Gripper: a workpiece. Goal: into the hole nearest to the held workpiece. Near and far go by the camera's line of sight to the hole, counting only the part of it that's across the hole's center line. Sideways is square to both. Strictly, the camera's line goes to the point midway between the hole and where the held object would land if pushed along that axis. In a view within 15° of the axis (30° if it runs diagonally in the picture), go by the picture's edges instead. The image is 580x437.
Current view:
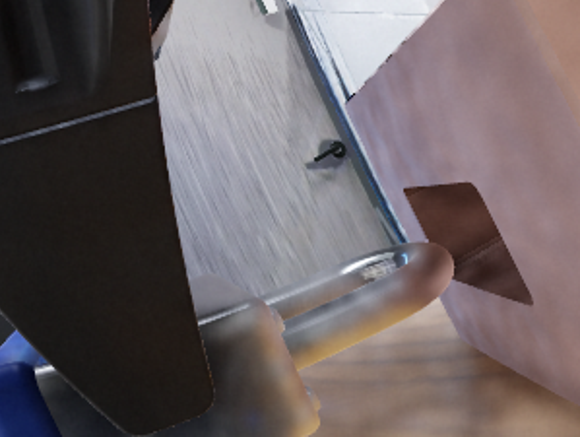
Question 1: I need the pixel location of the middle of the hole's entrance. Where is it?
[457, 239]
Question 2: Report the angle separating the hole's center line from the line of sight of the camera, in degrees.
74.9°
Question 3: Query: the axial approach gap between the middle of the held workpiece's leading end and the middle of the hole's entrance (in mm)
4.0 mm
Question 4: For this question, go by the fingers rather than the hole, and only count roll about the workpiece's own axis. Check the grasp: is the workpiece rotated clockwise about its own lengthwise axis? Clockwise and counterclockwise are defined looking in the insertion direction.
yes
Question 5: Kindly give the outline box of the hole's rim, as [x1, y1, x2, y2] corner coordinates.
[401, 181, 537, 308]
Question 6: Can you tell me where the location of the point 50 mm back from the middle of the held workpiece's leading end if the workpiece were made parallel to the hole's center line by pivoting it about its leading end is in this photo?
[167, 375]
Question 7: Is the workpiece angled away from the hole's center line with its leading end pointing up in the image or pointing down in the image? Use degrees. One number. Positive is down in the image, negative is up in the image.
1.0
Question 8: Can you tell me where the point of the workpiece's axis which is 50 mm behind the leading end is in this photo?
[154, 373]
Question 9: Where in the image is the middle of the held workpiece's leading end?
[439, 253]
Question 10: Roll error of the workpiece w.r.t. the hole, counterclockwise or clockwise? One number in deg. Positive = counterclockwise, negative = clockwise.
-2.2
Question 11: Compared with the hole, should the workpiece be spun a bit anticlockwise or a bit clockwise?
anticlockwise
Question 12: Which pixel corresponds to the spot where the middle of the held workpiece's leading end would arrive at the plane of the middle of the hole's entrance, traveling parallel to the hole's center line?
[459, 242]
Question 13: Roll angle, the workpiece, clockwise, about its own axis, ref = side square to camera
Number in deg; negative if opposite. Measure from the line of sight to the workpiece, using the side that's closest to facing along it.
14.5
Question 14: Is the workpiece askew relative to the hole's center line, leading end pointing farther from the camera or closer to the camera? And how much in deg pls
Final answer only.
farther, 13.0°
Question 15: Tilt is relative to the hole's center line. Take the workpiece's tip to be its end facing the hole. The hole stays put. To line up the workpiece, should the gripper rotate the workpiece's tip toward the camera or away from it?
Rotate the tip 13.0° toward the camera.
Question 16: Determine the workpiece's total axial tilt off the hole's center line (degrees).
13.0°
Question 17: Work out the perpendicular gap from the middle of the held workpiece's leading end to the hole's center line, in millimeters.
0.6 mm
